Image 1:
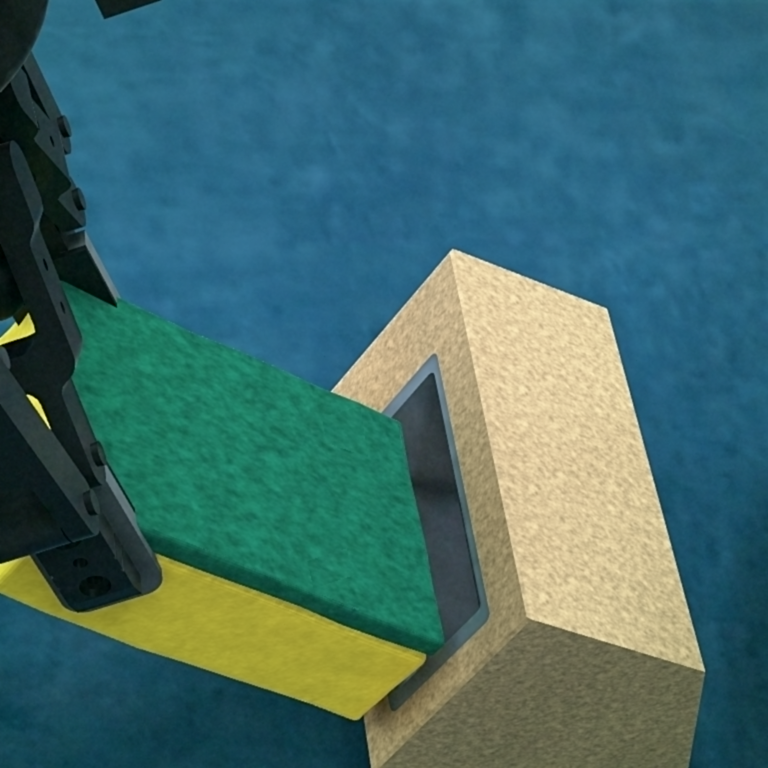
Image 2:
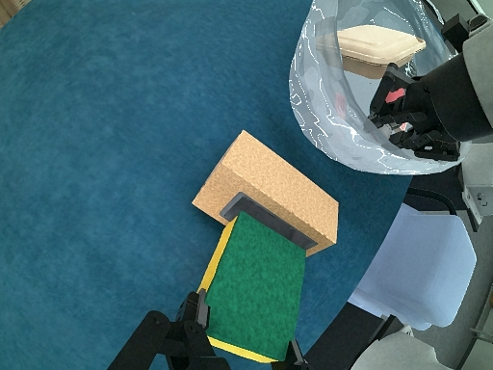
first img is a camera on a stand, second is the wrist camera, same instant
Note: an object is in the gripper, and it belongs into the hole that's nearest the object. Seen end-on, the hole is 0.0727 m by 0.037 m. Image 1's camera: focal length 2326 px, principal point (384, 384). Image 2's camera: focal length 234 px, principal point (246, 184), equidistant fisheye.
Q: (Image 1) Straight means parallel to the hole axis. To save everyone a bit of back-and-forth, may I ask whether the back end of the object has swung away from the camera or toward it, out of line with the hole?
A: Toward

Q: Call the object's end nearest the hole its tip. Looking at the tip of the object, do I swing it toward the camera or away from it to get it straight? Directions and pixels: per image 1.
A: Toward

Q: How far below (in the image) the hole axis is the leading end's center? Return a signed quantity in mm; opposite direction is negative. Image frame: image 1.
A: 11.1

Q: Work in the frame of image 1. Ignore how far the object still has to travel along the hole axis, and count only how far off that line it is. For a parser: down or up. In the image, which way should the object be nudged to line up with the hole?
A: up

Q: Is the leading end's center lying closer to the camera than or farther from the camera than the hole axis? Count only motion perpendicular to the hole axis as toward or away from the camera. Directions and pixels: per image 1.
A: farther

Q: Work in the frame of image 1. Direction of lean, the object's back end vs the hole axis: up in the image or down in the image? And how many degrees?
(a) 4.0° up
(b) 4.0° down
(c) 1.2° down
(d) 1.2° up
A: a

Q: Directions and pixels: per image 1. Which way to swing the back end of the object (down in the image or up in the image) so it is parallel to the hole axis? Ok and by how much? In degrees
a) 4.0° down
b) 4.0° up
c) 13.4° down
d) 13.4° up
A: a

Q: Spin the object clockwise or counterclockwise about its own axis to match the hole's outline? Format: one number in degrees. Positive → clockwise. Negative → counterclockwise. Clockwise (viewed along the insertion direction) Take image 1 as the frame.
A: 1.4
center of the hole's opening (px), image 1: (412, 529)
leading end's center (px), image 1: (382, 569)
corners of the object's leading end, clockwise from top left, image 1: (322, 501), (405, 420), (450, 646), (358, 726)
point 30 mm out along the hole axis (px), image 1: (304, 495)
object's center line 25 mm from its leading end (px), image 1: (297, 536)
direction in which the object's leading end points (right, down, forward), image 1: [0.78, 0.35, 0.52]
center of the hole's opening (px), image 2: (267, 229)
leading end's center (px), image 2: (264, 239)
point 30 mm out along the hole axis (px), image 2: (258, 259)
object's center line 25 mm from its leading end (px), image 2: (258, 262)
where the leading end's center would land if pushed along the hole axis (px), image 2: (265, 237)
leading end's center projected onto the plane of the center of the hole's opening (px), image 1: (391, 572)

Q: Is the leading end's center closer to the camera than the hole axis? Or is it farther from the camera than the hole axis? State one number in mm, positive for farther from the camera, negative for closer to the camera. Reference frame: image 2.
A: 11.6

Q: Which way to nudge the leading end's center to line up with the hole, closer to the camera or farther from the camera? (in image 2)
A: closer
